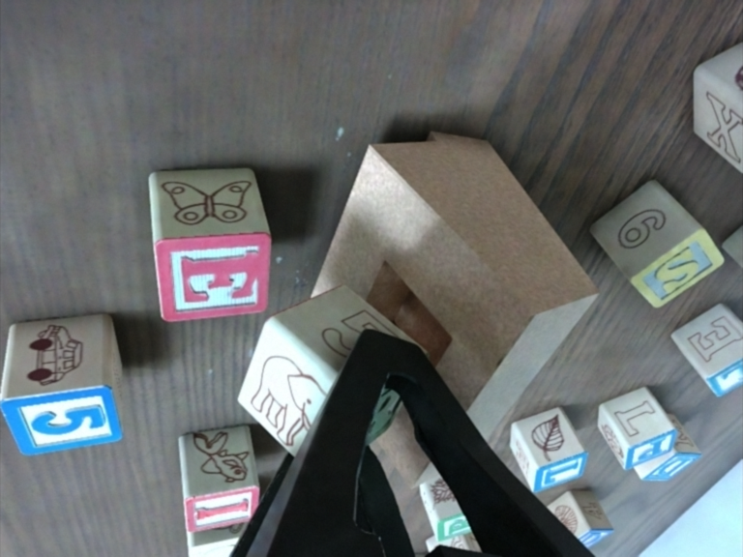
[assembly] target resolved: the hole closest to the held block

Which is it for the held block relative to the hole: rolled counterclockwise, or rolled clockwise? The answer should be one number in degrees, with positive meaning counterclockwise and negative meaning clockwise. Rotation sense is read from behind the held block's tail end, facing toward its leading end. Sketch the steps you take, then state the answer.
Across its leading end, its midline runs from x=328, y=323 to x=410, y=392
Matched to the hole, that would run from x=329, y=321 to x=408, y=394
So it's rolled about 3° counterclockwise
Final answer: 3
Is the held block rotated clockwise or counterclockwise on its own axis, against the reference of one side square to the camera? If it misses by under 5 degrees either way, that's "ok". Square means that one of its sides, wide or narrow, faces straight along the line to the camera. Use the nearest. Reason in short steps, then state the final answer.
Across its leading end, its midline runs from x=328, y=323 to x=410, y=392
Square to the camera, that would run from x=339, y=309 to x=397, y=405
So it's rolled about 25° counterclockwise
Final answer: Counterclockwise
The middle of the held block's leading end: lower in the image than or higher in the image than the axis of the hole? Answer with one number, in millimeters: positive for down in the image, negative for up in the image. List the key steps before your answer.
Leading end at x=368, y=356, hole at x=396, y=335
Gap along the axis ≈ 11.3 mm
Pushed straight in, it lands at x=399, y=346
Its miss has a component of 10.9 px down in the image
Scale that way ≈ 3.58 px/mm
Offset = 10.9 / 3.58 = 3.0 mm
Final answer: 3.0
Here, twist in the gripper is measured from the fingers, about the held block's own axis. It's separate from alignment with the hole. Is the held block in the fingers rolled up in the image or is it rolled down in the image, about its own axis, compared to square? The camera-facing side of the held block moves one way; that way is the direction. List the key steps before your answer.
Across its leading end, its midline runs from x=328, y=323 to x=410, y=392
Square in the fingers, that would run from x=331, y=317 to x=406, y=397
So it's rolled about 8° up in the image
Final answer: Up
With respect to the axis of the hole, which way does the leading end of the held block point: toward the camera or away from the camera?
Away
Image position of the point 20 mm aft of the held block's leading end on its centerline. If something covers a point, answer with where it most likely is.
x=320, y=385
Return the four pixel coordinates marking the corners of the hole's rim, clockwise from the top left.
x=384, y=259, x=453, y=338, x=408, y=411, x=350, y=333
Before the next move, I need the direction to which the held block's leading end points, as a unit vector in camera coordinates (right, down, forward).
[0.58, -0.26, 0.77]
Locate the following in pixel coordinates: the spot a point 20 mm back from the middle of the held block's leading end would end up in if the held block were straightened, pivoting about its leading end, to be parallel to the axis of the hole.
x=306, y=376
